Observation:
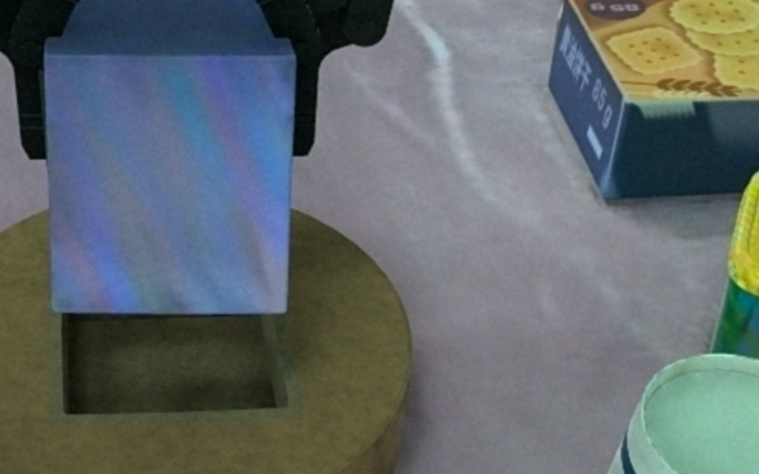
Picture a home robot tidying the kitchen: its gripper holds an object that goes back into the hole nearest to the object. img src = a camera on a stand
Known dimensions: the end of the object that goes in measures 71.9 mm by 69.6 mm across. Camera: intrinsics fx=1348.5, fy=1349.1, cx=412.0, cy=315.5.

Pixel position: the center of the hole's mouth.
(171, 332)
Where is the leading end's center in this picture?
(170, 262)
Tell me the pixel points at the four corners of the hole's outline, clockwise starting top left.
(62, 264), (268, 257), (288, 407), (57, 419)
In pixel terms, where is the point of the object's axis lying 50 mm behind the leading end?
(166, 109)
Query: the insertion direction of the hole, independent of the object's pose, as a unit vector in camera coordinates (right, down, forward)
[-0.10, 0.74, 0.67]
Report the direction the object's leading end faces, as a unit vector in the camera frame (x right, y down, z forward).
[-0.06, 0.88, 0.47]
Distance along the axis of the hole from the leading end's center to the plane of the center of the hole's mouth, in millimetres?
34 mm
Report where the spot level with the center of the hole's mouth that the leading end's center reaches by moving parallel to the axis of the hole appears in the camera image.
(172, 340)
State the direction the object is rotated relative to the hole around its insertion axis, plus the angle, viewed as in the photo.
clockwise, 3°
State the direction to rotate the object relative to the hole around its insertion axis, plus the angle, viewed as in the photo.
counterclockwise, 3°
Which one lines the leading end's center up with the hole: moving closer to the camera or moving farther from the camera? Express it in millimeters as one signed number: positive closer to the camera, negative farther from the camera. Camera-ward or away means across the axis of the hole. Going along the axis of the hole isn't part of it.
-4
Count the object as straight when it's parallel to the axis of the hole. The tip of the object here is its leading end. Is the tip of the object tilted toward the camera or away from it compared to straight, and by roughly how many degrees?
Toward the camera, 14°
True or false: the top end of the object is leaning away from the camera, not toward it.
True
